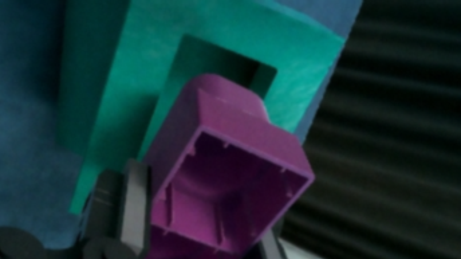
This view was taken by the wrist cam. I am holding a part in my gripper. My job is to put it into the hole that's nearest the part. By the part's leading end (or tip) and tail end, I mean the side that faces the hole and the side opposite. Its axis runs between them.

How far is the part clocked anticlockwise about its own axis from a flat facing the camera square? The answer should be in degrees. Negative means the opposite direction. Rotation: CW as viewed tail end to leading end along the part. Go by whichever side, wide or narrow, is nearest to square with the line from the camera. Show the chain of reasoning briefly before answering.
Across its leading end, its midline runs from x=151, y=142 to x=224, y=173
Square to the camera, that would run from x=147, y=160 to x=231, y=155
So it's rolled about 31° clockwise
Final answer: -31

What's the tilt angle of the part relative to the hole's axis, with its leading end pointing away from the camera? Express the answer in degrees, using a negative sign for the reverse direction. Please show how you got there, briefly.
If it were straight, the part would be seen about 27° from end-on
It's seen about 34° from end-on
Its tail end leans 34 - 27 = 7° further from the camera, so its leading end points nearer to the camera
Final answer: -7

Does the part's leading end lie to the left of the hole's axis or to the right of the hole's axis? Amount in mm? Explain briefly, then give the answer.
Leading end at x=189, y=158, hole at x=194, y=138
Gap along the axis ≈ 11.4 mm
Pushed straight in, it lands at x=187, y=143
Its miss has a component of 6.8 px to the left
Scale that way ≈ 2.83 px/mm
Offset = 6.8 / 2.83 = 2.4 mm
Final answer: Left, 2.4 mm

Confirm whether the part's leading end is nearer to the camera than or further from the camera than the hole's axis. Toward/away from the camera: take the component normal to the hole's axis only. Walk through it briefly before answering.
Leading end at x=189, y=158, hole at x=194, y=138
Gap along the axis ≈ 11.4 mm
Pushed straight in, it lands at x=187, y=143
Its miss has a component of 4.9 px further from the camera
Scale that way ≈ 2.58 px/mm
Offset = 4.9 / 2.58 = 1.9 mm
Final answer: Further

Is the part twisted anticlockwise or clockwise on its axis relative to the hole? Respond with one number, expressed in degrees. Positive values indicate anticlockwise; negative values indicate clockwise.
-6

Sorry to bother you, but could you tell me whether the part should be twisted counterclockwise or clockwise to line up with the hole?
Counterclockwise

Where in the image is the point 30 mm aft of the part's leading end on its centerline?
x=192, y=219

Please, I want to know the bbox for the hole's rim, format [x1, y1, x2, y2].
[123, 32, 279, 220]

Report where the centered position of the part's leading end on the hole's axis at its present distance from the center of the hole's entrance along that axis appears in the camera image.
x=195, y=152
